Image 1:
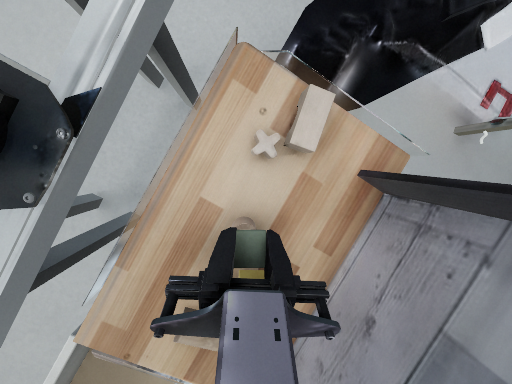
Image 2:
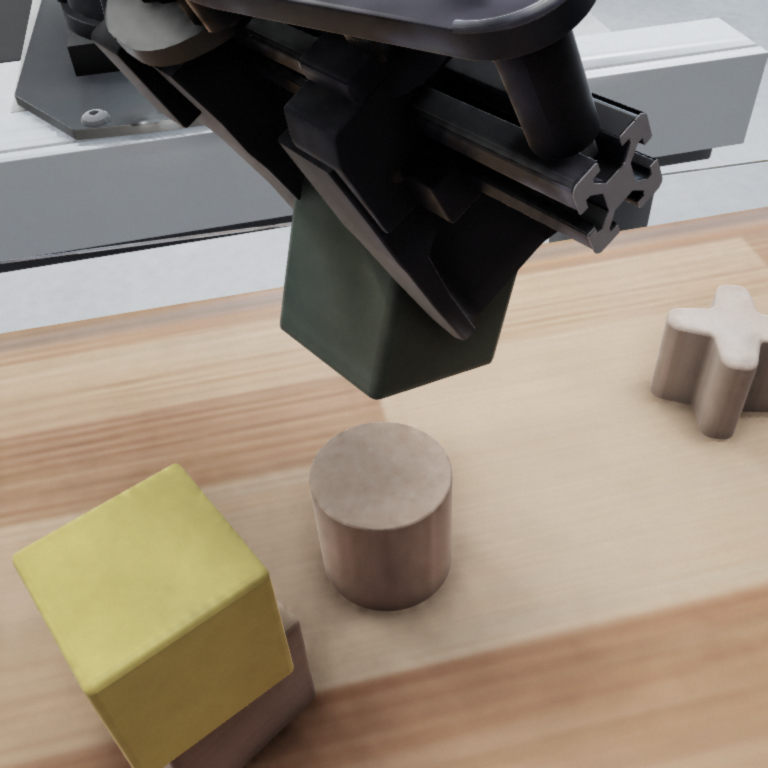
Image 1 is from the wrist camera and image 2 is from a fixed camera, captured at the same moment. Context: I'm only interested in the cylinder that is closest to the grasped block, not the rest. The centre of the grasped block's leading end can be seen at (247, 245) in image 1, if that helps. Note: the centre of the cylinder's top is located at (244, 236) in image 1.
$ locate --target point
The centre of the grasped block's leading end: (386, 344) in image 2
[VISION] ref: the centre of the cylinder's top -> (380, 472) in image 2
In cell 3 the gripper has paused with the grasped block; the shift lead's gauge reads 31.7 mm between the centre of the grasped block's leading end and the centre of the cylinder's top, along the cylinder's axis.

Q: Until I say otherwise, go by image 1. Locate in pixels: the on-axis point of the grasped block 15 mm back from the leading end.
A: (248, 247)
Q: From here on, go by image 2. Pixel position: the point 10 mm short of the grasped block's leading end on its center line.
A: (396, 293)
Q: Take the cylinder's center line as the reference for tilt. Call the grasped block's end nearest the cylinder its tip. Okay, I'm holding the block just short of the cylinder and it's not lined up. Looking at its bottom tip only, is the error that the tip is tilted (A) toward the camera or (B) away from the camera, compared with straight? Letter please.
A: A
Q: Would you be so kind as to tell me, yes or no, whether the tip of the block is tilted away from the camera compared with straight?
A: No
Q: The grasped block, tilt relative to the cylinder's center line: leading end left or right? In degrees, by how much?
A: 12 deg left
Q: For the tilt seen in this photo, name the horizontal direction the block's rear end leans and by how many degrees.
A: Right, 12°
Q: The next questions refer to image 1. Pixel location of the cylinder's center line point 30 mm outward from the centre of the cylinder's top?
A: (246, 248)
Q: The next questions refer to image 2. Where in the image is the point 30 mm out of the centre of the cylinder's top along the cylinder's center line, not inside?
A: (371, 359)
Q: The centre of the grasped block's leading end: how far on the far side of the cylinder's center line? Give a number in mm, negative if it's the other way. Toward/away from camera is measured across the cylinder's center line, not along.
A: 1.7
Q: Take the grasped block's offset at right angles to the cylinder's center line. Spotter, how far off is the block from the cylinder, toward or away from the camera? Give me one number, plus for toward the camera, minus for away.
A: -1.7 mm
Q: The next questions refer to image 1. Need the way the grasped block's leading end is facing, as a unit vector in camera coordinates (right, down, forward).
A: [-0.09, 0.16, 0.98]
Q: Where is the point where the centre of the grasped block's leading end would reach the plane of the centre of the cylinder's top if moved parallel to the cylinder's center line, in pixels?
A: (245, 233)
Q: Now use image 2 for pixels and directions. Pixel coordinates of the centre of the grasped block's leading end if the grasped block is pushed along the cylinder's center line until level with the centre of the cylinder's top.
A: (393, 464)
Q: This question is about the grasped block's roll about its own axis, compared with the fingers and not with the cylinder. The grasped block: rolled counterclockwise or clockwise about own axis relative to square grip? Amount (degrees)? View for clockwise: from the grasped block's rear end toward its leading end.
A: 2 deg counterclockwise
